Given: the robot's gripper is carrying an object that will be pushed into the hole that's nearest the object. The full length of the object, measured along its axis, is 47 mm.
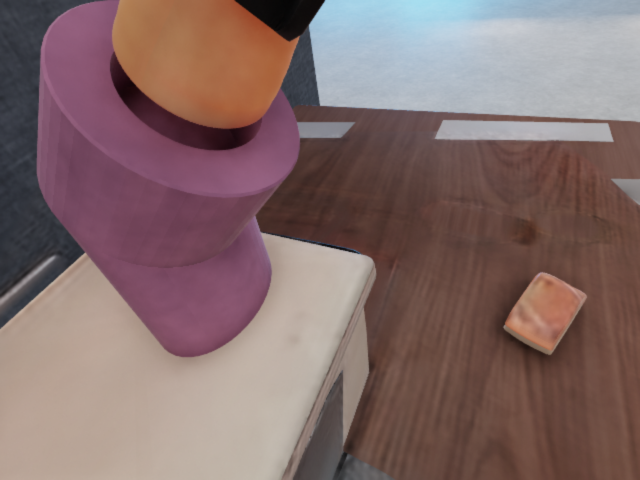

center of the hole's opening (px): (194, 91)
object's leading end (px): (198, 70)
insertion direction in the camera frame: [-0.54, 0.47, 0.70]
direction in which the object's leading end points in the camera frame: [-0.55, 0.46, 0.69]
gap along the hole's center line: 7.8 mm
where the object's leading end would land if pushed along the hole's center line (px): (188, 94)
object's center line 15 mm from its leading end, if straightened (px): (221, 14)
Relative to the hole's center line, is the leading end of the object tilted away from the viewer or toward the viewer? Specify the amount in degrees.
0°
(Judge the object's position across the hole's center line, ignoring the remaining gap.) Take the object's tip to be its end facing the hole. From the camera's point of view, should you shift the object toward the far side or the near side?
The far side
